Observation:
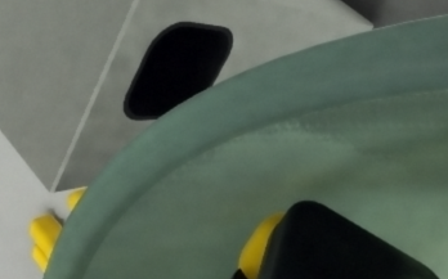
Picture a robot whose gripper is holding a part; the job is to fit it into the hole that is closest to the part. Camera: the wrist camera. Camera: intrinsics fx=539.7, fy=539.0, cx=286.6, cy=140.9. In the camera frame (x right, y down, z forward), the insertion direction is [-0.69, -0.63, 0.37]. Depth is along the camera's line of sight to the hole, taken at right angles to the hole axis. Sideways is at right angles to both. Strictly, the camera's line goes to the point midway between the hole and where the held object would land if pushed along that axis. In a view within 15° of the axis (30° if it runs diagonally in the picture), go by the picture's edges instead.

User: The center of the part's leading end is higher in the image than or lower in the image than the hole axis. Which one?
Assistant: lower
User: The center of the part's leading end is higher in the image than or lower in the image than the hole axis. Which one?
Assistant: lower
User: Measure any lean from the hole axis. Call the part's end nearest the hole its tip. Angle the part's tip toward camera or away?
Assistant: toward
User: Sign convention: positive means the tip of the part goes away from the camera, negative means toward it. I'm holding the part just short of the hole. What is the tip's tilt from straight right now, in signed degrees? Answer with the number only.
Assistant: 7
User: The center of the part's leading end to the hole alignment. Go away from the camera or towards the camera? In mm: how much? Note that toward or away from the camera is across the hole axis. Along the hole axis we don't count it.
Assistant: away, 1.9 mm
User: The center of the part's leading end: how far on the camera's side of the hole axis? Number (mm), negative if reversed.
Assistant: 1.9
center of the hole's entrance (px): (181, 73)
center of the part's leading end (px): (269, 230)
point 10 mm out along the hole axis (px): (220, 110)
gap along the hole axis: 29.8 mm
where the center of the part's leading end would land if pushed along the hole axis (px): (143, 101)
